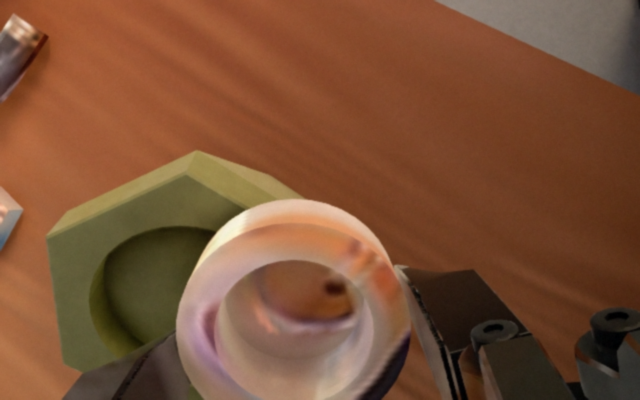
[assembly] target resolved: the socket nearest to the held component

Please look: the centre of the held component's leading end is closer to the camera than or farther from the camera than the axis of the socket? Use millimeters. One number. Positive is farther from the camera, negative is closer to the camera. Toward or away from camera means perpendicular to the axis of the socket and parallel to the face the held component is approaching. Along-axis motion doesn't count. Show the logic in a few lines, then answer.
Leading end at x=295, y=297, socket at x=188, y=312
Gap along the axis ≈ 6.7 mm
Pushed straight in, it lands at x=295, y=282
Its miss has a component of 46.1 px closer to the camera
Scale that way ≈ 3.24 px/mm
Offset = 46.1 / 3.24 = 14.2 mm
Answer: -14.2
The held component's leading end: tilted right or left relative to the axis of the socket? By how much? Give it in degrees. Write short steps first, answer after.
Leading end at x=295, y=297
10 mm back along its center line: x=294, y=316
If it were straight, that would be at x=294, y=323
The difference has a component of 1.1 px left
At about 4.39 px/mm, that's 1.1 / 4.39 = 0.3 mm
Its tail end leans asin(0.3 / 10) = 2° that way, so its leading end points right
Answer: 2° right
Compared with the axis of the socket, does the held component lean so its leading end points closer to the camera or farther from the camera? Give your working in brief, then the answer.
If it were straight, the held component would be seen about 35° from end-on
It's seen about 25° from end-on
Its tail end leans 35 - 25 = 10° closer to the camera, so its leading end points farther from the camera
Answer: Farther
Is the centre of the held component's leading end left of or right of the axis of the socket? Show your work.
Leading end at x=295, y=297, socket at x=188, y=312
Gap along the axis ≈ 6.7 mm
Pushed straight in, it lands at x=295, y=282
Its miss has a component of 99.9 px right
Scale that way ≈ 3.92 px/mm
Offset = 99.9 / 3.92 = 25.5 mm
Answer: Right
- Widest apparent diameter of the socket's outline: 198 px
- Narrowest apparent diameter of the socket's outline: 159 px
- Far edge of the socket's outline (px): x=178, y=385
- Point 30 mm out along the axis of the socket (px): x=162, y=397
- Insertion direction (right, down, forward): [-0.02, -0.42, 0.91]
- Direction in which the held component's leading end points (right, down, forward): [-0.04, -0.25, 0.97]
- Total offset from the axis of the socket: 29.2 mm
